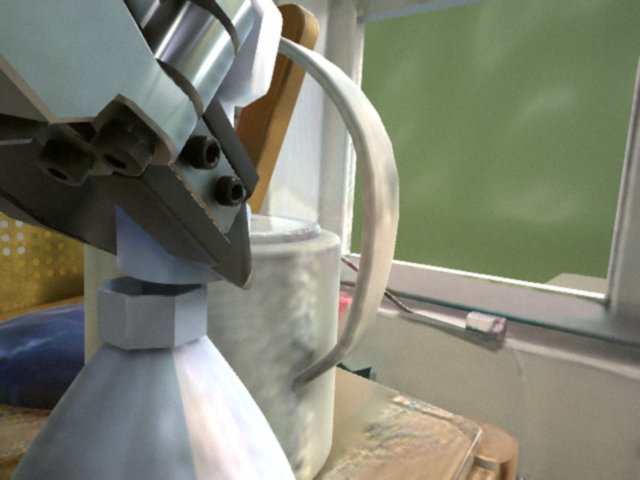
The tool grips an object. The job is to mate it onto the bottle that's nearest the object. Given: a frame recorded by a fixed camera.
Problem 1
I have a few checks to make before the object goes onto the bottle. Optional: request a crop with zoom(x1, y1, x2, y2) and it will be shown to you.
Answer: zoom(80, 110, 330, 360)
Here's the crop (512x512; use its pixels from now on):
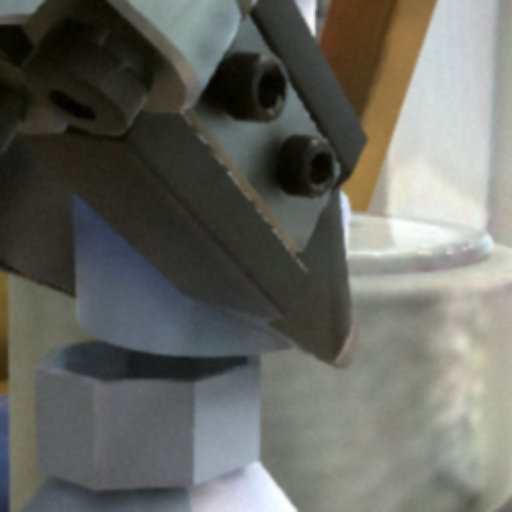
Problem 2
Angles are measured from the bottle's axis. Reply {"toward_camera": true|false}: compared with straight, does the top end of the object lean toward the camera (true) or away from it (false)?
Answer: {"toward_camera": true}
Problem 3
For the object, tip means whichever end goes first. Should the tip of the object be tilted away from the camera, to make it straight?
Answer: No
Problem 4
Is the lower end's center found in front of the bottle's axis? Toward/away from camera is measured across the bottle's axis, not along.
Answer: No
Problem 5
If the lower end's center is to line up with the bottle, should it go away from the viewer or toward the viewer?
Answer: Toward
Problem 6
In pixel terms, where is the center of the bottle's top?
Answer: x=155, y=356
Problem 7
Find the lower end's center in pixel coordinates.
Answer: x=215, y=311
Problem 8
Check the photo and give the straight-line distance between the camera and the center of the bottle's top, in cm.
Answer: 12.0 cm
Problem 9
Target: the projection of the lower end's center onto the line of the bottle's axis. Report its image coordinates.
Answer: x=155, y=314
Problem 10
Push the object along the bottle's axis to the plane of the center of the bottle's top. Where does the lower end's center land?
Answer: x=215, y=351
